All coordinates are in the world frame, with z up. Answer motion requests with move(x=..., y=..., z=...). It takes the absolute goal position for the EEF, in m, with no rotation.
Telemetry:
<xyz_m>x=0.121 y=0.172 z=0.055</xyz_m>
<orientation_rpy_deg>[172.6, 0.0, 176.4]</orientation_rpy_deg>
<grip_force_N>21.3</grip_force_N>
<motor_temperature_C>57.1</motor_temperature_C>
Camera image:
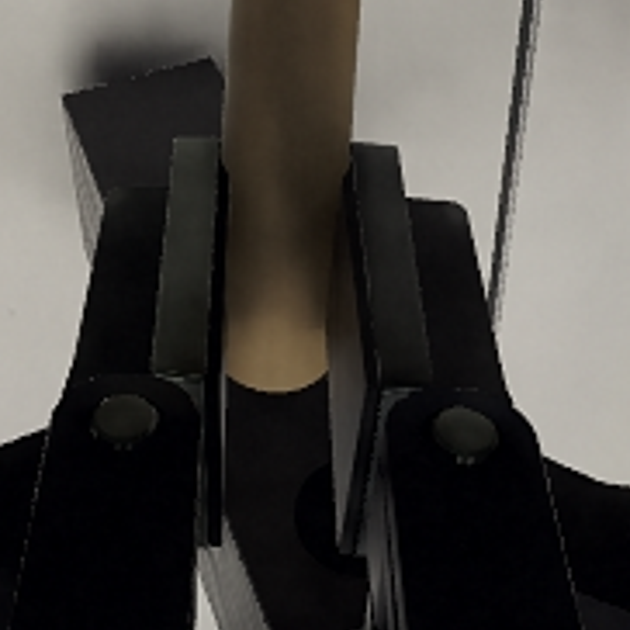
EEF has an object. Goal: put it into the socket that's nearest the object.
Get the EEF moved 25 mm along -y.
move(x=0.121, y=0.147, z=0.055)
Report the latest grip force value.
21.3 N
